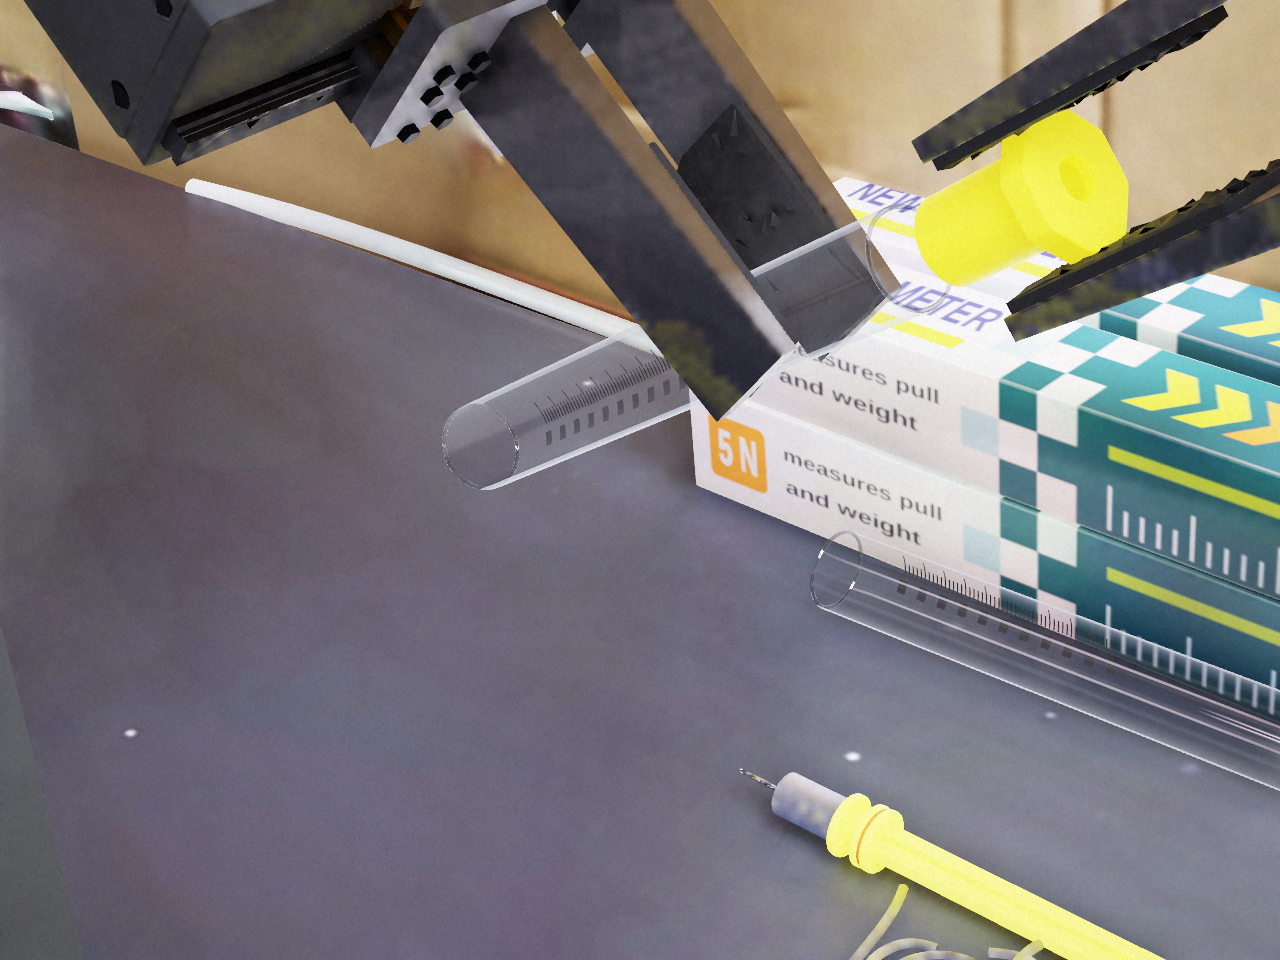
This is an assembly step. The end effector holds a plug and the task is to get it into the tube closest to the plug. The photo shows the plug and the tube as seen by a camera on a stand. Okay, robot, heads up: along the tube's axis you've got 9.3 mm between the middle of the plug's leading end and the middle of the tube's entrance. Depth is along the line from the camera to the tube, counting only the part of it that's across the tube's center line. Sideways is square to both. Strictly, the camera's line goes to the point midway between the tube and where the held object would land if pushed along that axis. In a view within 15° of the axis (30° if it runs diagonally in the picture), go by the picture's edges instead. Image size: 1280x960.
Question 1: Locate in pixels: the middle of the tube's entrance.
(911, 257)
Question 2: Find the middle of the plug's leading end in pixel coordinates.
(948, 241)
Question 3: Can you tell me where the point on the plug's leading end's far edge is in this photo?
(976, 229)
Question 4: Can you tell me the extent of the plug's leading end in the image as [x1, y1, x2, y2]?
[912, 195, 983, 288]
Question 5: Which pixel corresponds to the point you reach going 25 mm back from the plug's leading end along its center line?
(1061, 185)
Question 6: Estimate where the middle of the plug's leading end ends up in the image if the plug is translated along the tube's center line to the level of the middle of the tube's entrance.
(911, 257)
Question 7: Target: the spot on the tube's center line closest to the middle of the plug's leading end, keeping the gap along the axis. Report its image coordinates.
(948, 241)
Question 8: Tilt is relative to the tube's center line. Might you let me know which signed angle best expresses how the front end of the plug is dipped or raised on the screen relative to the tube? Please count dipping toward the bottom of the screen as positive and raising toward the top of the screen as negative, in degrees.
+2°
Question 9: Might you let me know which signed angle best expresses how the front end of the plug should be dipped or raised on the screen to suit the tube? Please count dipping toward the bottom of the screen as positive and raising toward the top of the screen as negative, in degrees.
-2°
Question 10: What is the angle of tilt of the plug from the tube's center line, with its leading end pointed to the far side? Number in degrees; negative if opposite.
-6
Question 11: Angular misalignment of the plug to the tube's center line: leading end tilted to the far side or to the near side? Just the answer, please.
Near side
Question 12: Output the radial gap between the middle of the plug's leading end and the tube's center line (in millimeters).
0.1 mm
